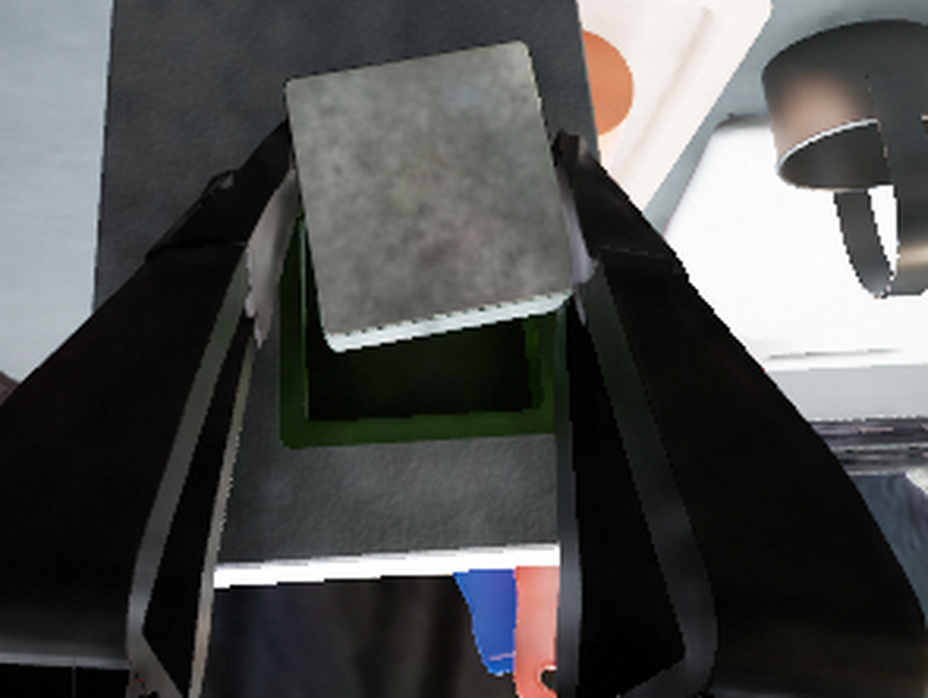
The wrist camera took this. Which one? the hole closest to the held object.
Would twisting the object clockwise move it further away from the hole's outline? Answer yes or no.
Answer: No
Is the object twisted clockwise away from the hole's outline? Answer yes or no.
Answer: No
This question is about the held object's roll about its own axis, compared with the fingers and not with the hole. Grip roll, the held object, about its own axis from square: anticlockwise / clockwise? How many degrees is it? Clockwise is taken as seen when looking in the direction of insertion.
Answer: 14° anticlockwise
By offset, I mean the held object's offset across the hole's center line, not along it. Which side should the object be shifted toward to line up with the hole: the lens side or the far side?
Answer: the lens side
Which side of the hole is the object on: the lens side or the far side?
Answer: the far side
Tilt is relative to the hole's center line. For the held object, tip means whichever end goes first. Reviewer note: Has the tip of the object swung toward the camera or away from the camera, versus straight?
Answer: The tip has swung 9° away from the camera.
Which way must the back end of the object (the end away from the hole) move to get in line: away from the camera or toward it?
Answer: Away from the camera
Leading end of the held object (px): [423, 213]
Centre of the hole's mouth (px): [417, 294]
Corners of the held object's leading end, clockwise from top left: [291, 120], [510, 83], [560, 309], [329, 353]
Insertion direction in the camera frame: [-0.04, 0.43, 0.90]
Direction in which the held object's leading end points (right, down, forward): [-0.03, 0.28, 0.96]
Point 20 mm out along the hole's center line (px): [423, 254]
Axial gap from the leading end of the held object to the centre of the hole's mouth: 9.1 mm
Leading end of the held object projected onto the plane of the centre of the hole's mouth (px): [420, 232]
